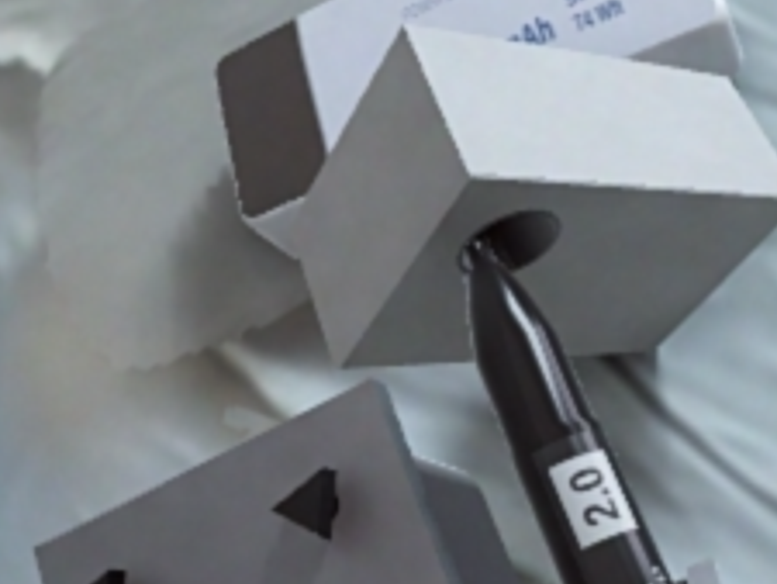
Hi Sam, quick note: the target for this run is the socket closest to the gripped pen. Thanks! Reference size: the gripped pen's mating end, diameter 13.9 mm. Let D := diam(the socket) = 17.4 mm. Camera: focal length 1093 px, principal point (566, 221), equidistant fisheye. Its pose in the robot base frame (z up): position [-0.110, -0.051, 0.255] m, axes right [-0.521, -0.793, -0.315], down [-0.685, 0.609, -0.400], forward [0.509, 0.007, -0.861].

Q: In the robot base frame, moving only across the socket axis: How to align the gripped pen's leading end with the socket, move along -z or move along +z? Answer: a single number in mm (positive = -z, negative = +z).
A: 13
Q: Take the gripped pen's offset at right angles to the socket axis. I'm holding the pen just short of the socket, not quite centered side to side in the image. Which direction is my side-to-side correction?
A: Rightward.
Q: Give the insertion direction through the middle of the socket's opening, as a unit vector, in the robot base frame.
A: [0.99, -0.16, 0.00]
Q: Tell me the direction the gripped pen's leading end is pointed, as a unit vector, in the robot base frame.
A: [0.98, -0.19, 0.06]
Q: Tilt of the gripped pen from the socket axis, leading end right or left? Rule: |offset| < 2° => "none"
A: none
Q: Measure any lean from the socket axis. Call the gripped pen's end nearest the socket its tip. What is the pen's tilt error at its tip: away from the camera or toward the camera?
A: The tip is off by 3° toward the camera.
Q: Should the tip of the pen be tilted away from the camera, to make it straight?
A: Yes
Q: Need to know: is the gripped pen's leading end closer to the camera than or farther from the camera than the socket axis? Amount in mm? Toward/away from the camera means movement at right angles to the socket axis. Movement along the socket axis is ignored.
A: Closer, 12 mm
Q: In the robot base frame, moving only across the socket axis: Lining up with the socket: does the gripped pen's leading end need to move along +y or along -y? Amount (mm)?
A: -y, 3 mm
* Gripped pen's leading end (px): (470, 239)
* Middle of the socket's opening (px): (509, 245)
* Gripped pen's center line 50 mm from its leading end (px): (587, 515)
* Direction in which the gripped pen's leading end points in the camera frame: [-0.38, -0.81, 0.45]
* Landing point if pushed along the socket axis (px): (464, 225)
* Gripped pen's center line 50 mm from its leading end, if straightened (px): (589, 509)
